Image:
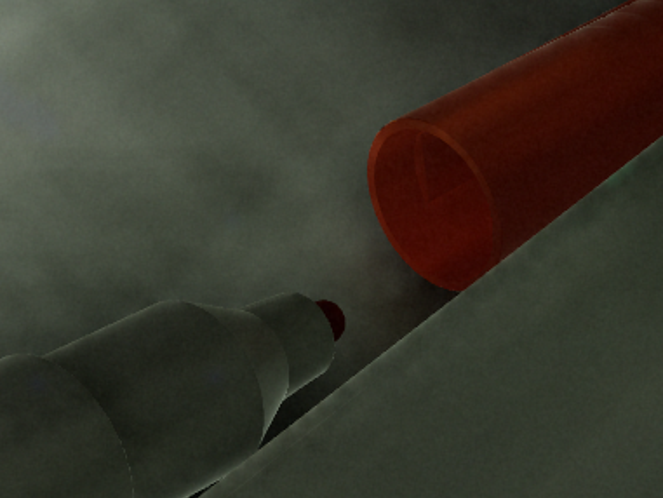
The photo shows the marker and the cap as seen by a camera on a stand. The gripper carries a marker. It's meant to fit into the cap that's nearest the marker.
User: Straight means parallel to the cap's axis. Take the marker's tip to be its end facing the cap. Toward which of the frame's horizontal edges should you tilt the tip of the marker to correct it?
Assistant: Toward the top edge
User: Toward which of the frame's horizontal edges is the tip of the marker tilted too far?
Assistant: Toward the bottom edge
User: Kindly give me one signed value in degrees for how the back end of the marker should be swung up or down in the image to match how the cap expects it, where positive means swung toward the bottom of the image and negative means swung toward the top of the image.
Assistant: +2.3°
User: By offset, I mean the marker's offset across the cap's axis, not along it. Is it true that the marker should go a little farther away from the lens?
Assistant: Yes
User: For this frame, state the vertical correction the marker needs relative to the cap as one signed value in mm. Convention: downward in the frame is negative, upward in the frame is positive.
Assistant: +4.0 mm
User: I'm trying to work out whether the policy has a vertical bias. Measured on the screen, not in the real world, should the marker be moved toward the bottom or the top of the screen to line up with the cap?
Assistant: Top
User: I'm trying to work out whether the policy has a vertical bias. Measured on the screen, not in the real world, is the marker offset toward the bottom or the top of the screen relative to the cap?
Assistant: Bottom
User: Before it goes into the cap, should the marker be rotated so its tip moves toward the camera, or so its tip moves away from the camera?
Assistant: It should be rotated so its tip moves toward the camera.
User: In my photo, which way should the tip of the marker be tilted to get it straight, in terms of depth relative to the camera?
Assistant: Toward the camera
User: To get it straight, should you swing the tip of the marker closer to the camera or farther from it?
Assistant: closer
